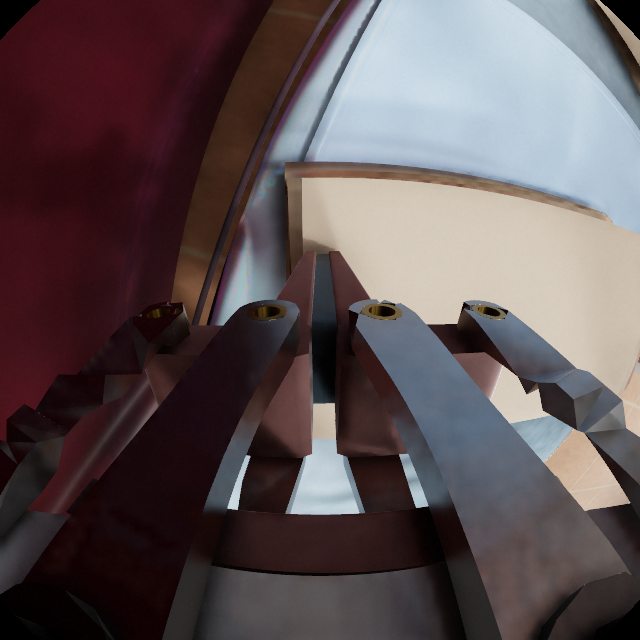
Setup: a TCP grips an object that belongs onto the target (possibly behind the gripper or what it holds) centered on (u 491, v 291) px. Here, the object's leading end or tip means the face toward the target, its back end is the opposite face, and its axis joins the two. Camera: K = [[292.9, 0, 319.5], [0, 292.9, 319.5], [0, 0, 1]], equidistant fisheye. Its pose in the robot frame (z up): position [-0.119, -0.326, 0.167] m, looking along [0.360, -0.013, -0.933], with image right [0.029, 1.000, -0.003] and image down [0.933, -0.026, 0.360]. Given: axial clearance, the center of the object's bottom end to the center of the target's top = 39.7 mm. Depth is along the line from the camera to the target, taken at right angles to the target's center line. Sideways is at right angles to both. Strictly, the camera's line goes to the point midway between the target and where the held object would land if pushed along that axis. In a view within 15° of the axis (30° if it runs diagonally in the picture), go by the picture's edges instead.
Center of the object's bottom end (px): (551, 327)
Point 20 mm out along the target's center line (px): (509, 301)
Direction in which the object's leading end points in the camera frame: [0.02, -0.34, 0.94]
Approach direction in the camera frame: [0.00, -0.36, 0.93]
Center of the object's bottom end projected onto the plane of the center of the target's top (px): (512, 303)

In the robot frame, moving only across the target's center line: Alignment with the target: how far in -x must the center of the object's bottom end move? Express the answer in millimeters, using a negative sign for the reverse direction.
8

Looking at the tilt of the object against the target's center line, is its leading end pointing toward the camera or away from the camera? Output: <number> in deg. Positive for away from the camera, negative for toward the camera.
1

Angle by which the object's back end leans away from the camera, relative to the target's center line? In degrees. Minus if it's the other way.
-1

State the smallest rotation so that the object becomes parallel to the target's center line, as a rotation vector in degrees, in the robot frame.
[-1, 1, 0]

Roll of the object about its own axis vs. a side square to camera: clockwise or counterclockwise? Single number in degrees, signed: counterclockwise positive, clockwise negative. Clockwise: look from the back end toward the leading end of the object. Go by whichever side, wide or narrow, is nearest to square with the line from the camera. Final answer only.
21

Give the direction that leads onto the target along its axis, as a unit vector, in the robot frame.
[0.00, 0.00, -1.00]

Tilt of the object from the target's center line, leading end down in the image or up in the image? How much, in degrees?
Down, 1°

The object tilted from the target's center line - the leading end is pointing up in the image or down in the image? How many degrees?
Down, 1°

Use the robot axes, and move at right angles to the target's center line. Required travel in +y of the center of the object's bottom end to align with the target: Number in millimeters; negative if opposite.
-18

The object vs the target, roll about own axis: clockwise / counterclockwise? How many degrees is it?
Clockwise, 1°

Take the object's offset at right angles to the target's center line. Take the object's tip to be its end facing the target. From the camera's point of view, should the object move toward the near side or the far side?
Toward the near side.

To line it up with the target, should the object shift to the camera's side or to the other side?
the camera's side
